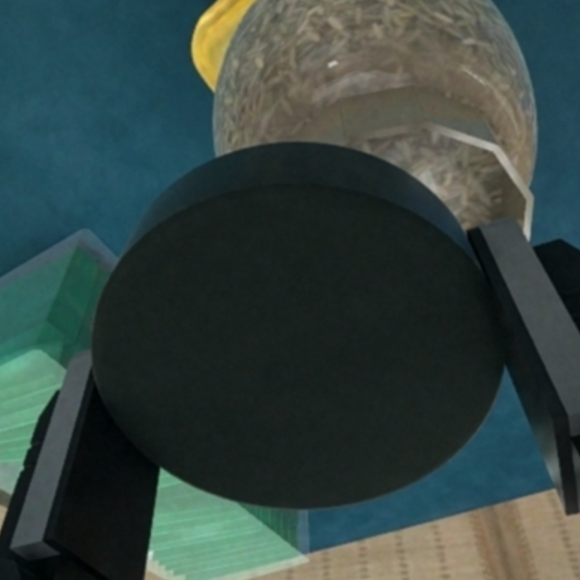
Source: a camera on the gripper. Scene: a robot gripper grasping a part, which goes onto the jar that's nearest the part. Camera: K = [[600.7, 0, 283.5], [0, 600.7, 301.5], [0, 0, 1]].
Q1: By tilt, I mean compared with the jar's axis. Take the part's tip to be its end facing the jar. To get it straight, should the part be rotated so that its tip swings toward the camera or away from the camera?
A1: Toward the camera
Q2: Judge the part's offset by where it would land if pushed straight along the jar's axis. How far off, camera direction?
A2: 6.9 mm too close to the camera.
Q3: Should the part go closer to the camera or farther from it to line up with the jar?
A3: Farther
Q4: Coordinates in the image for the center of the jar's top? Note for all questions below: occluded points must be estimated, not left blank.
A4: (395, 249)
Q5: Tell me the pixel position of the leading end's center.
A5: (297, 310)
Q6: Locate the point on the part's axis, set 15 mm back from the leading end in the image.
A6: (295, 363)
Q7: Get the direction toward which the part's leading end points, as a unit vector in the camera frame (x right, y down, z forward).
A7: [0.03, -0.56, 0.83]
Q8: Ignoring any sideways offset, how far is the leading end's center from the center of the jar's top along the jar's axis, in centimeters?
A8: 2.18 cm
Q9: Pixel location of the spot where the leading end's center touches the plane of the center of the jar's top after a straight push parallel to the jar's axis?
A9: (294, 237)
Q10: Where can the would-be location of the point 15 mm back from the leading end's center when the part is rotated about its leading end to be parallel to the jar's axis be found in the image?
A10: (299, 373)
